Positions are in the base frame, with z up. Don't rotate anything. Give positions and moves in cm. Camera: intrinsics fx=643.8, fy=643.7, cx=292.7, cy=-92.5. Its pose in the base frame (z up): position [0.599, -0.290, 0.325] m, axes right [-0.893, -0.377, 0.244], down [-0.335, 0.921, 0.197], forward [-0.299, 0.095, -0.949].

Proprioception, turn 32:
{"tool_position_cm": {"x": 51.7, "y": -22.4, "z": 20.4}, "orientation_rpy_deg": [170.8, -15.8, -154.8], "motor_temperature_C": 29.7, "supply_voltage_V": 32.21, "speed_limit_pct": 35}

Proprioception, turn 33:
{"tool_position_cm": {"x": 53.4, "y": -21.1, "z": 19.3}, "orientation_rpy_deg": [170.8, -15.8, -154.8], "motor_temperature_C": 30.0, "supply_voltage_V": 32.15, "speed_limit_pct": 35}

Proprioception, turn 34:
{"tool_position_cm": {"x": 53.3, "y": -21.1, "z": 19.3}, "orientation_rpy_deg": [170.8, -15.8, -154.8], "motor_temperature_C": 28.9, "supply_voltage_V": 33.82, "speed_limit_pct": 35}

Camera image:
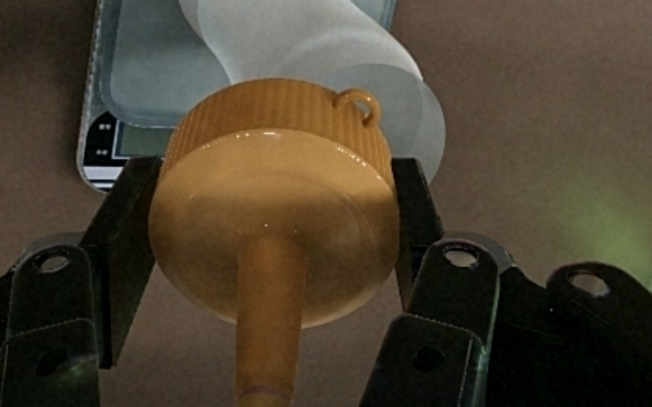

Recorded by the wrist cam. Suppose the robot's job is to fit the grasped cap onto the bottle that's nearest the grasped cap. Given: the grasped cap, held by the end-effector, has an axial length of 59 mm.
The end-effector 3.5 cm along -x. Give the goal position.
{"x": 49.8, "y": -21.1, "z": 19.3}
